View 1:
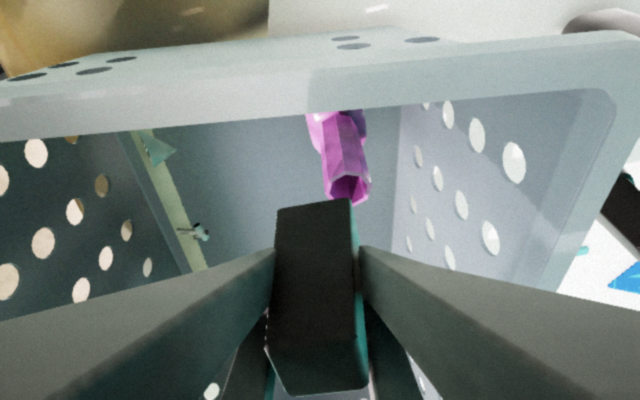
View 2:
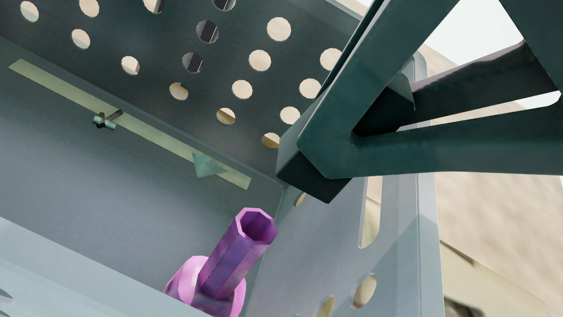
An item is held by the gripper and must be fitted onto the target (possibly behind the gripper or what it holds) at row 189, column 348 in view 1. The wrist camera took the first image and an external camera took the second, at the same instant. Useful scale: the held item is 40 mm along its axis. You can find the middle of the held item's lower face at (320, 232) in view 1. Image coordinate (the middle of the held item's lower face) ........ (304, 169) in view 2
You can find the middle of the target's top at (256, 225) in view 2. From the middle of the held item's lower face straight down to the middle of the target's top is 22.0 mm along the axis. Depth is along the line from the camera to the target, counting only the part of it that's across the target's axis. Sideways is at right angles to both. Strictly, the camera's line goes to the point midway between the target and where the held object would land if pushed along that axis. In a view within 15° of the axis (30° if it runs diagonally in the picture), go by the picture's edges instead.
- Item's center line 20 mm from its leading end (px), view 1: (319, 288)
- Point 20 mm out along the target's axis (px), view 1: (356, 234)
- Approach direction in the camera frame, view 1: [-0.05, -0.64, 0.77]
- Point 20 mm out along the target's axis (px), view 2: (283, 188)
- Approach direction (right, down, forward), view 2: [-0.43, 0.65, 0.63]
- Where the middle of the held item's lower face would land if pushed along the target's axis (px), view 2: (274, 210)
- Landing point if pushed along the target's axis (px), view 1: (316, 182)

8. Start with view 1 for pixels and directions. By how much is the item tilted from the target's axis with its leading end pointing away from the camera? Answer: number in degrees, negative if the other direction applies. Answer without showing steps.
6

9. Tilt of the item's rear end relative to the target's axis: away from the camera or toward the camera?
Toward

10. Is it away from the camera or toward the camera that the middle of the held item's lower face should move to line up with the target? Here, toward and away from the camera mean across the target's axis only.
Away

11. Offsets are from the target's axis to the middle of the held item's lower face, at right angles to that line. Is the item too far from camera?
No

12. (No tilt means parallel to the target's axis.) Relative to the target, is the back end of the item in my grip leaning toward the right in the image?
No

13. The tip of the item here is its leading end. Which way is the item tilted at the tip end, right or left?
Right
